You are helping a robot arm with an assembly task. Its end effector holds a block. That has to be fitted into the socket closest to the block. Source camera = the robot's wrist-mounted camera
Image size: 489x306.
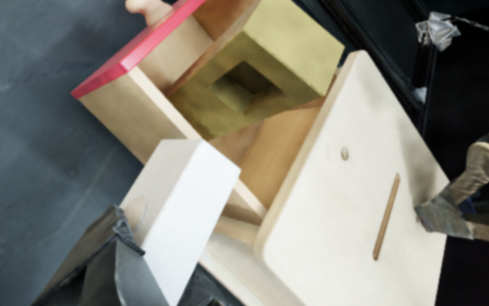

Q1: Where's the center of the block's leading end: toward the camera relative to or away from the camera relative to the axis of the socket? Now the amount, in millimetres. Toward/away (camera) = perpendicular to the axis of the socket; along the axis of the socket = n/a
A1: Away, 3.9 mm

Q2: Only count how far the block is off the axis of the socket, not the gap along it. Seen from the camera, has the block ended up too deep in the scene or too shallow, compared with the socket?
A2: Too deep

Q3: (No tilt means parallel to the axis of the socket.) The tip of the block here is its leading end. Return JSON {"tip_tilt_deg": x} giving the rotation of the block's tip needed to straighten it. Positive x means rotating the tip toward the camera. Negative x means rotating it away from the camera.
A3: {"tip_tilt_deg": -3}

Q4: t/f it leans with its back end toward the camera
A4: false

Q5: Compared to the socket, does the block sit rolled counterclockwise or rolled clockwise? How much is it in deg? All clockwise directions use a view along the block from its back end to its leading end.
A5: Clockwise, 12°

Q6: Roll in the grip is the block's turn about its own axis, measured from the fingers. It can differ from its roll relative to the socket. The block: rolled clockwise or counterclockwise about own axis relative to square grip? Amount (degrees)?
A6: Counterclockwise, 9°

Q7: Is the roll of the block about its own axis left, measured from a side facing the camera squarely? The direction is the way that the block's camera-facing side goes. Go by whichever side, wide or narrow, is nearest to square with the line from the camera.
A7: No
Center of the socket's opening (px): [242, 91]
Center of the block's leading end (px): [198, 152]
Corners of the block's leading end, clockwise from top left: [161, 138], [203, 137], [243, 169], [195, 164]
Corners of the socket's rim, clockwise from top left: [205, 88], [243, 59], [289, 95], [242, 116]
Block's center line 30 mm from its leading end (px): [160, 221]
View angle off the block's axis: 75°
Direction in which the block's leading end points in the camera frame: [0.47, -0.76, 0.45]
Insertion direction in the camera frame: [0.48, -0.73, 0.50]
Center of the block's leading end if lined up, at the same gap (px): [207, 154]
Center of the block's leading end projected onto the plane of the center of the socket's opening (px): [234, 91]
